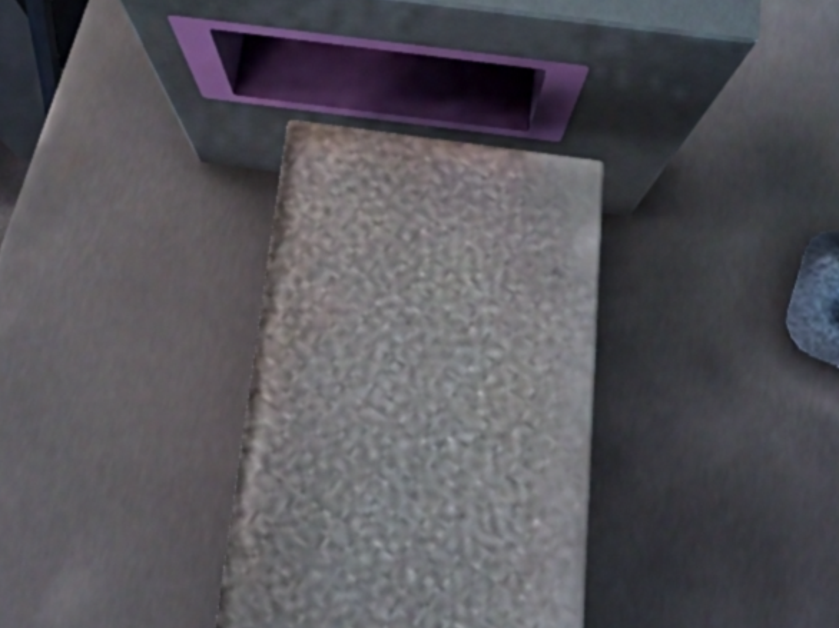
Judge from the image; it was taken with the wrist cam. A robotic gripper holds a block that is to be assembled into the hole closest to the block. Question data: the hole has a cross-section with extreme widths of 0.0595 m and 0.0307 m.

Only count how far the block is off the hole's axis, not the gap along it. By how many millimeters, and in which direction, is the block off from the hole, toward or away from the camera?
1.7 mm toward the camera
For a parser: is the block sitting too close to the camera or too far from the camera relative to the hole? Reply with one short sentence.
It is too close to the camera.
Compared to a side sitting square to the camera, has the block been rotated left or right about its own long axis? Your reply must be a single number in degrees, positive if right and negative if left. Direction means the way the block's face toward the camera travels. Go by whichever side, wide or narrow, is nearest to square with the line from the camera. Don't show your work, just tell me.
1
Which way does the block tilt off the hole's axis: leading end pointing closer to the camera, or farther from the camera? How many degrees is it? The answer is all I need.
4 deg farther
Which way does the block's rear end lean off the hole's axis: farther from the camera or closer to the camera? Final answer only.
closer
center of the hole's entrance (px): (378, 83)
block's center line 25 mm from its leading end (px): (424, 299)
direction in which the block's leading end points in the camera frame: [0.13, -0.94, 0.32]
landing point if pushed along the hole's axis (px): (451, 89)
